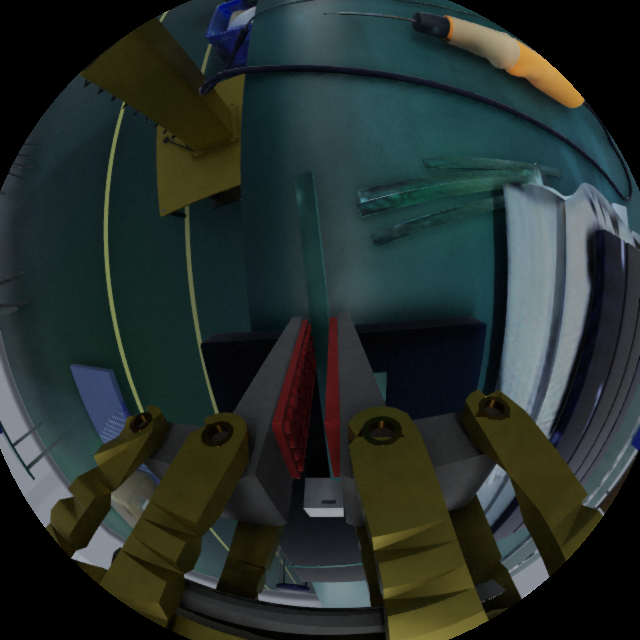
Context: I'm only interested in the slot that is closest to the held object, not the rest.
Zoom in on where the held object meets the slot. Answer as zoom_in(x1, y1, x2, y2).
zoom_in(290, 430, 390, 530)
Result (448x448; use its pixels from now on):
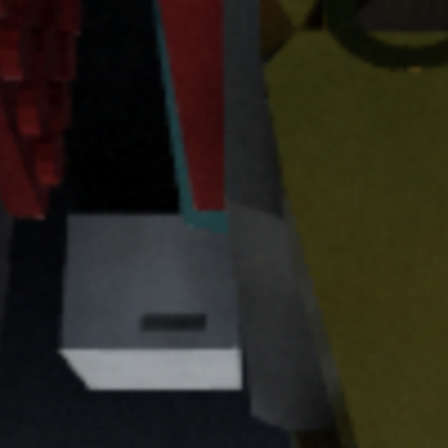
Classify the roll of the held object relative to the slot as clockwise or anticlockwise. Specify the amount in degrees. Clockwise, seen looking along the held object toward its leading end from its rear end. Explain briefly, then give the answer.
Across its leading end, its midline runs from (185, 221) to (244, 232)
Matched to the slot, that would run from (183, 228) to (246, 225)
So it's rolled about 19° clockwise
Answer: clockwise, 19°
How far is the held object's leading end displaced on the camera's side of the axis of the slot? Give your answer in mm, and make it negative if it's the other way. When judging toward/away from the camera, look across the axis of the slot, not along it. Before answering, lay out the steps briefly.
Leading end at (214, 227), slot at (173, 322)
Gap along the axis ≈ 18.8 mm
Pushed straight in, it lands at (219, 266)
Its miss has a component of 47.8 px further from the camera
Scale that way ≈ 6.32 px/mm
Offset = 47.8 / 6.32 = 7.6 mm
Answer: -7.6
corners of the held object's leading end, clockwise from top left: (187, 216), (246, 228), (242, 237), (183, 225)
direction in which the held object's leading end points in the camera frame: [0.11, 0.97, 0.20]
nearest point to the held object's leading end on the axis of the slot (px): (163, 289)
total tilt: 21°
